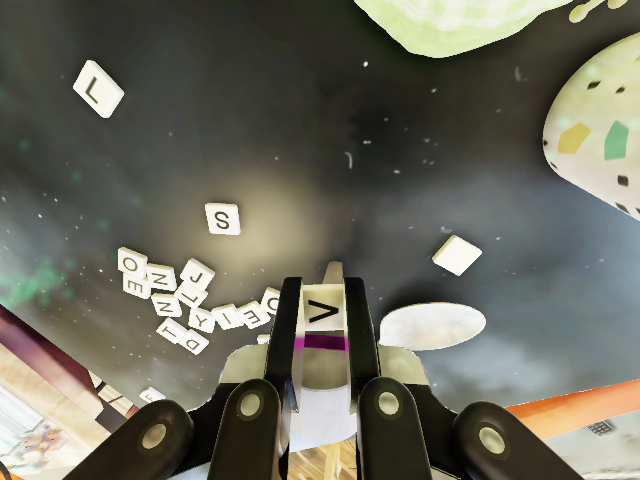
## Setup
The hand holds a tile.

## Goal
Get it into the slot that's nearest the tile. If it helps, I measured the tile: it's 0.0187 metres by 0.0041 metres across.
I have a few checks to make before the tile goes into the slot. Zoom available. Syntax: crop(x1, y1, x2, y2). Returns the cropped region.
crop(280, 280, 390, 390)
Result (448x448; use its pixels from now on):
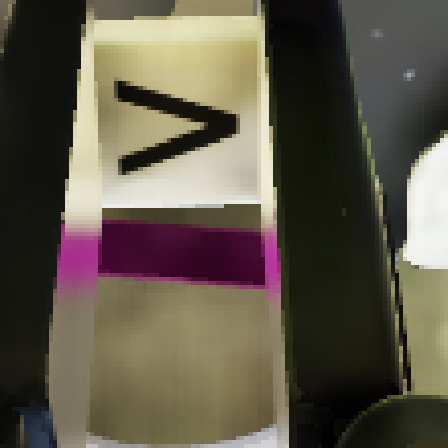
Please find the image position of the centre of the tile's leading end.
[178, 195]
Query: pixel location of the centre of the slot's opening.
[174, 252]
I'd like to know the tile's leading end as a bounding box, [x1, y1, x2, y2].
[81, 179, 276, 213]
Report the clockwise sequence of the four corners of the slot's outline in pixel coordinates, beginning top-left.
[79, 220], [280, 236], [278, 286], [66, 268]
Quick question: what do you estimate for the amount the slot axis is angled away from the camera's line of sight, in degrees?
42
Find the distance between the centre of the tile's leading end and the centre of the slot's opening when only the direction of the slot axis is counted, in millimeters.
7.0
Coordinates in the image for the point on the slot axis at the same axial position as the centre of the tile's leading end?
[172, 199]
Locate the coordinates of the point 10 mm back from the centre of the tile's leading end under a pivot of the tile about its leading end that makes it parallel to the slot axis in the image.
[175, 115]
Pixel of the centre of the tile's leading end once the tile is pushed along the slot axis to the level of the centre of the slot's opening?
[180, 248]
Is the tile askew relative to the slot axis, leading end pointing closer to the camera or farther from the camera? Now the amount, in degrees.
7° closer
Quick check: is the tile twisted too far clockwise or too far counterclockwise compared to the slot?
counterclockwise
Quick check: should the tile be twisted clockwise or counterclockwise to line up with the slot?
clockwise
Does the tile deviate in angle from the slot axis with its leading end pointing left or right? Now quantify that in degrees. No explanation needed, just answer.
1° left
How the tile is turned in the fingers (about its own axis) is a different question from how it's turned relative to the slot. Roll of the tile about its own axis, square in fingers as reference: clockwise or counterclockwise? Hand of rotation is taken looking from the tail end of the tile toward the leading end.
counterclockwise
